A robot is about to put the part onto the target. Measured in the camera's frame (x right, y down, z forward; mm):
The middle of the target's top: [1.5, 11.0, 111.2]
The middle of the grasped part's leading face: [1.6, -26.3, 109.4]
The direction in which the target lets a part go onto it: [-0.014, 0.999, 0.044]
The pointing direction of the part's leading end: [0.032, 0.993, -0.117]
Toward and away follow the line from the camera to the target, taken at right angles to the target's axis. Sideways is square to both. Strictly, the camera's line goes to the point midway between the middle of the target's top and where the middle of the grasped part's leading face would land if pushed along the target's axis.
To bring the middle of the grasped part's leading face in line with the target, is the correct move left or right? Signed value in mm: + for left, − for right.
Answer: 0
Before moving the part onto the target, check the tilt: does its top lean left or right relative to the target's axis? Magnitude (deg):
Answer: 3° left
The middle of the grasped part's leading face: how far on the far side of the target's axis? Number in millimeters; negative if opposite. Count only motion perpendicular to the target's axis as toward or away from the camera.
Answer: 0
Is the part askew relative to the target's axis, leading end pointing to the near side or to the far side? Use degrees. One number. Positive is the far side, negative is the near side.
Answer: -9
